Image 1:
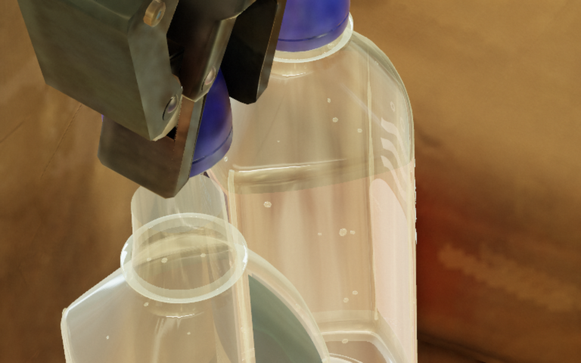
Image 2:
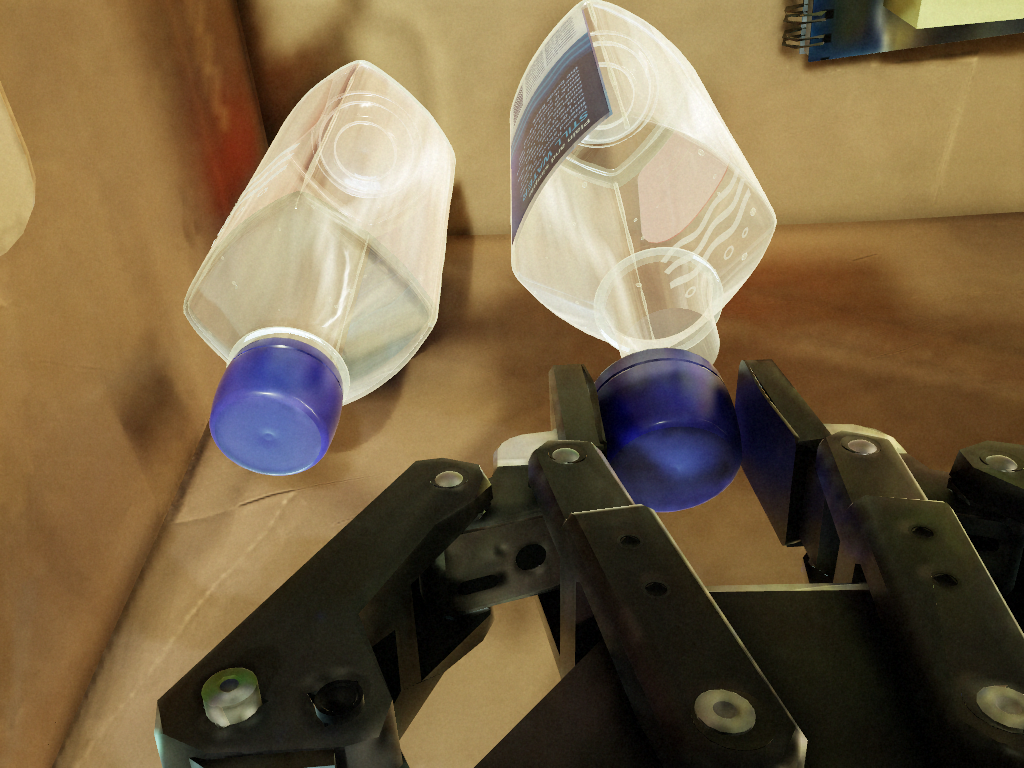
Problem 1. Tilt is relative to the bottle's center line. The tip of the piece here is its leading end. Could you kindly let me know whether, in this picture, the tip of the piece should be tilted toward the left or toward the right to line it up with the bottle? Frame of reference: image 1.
The tip should be tilted toward the left.
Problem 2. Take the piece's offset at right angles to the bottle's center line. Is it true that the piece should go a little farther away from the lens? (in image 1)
No
